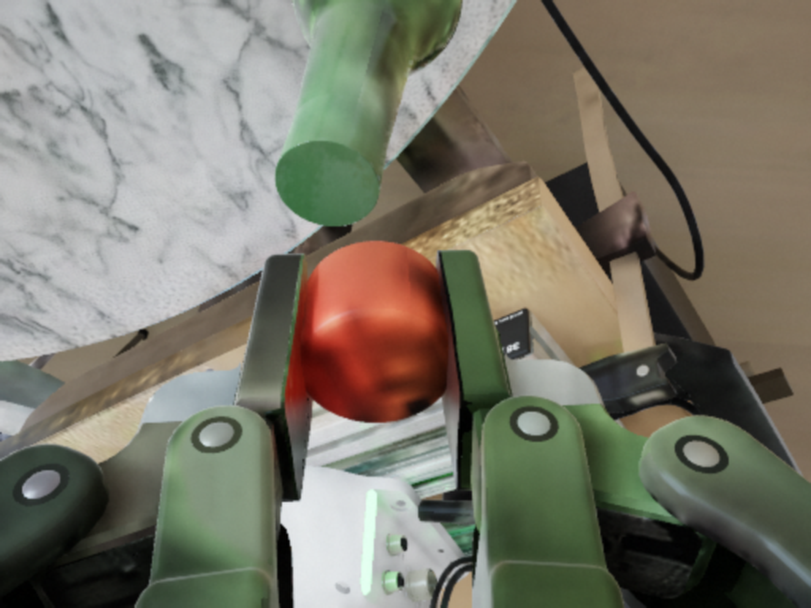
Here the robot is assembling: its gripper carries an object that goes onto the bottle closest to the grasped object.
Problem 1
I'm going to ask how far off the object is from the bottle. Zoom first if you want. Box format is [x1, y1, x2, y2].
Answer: [210, 120, 610, 520]
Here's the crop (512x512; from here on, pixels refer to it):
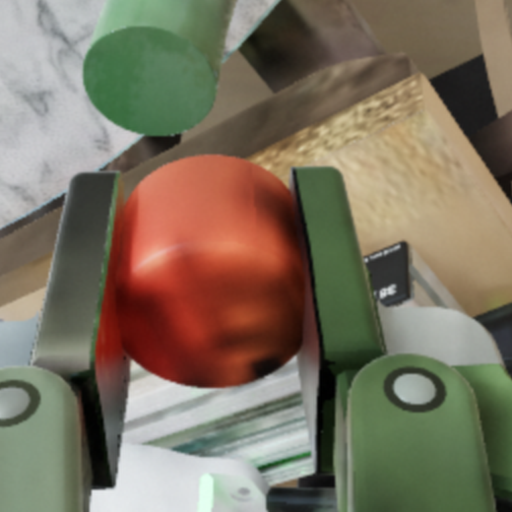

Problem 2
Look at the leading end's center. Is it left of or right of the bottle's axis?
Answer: Right

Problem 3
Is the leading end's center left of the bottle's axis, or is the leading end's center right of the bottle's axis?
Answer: Right

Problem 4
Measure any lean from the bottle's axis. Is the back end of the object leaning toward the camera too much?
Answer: Yes

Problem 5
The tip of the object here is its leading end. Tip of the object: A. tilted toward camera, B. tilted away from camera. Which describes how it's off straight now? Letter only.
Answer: B

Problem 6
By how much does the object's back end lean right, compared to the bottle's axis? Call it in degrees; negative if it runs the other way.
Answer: 6

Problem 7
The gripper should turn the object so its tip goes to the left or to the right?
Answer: So the tip goes to the right.

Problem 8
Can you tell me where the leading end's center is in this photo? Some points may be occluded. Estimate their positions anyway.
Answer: [212, 230]

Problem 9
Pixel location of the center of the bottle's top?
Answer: [149, 84]

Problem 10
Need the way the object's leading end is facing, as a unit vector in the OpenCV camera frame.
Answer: [-0.05, -0.62, 0.78]

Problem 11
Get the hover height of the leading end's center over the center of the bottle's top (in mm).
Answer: 28.2 mm

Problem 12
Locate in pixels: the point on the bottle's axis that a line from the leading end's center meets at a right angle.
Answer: [116, 209]

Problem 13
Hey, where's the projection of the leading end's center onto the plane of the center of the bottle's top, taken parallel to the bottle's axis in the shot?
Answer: [231, 103]

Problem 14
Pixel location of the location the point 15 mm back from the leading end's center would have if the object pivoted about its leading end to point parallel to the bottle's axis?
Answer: [198, 315]
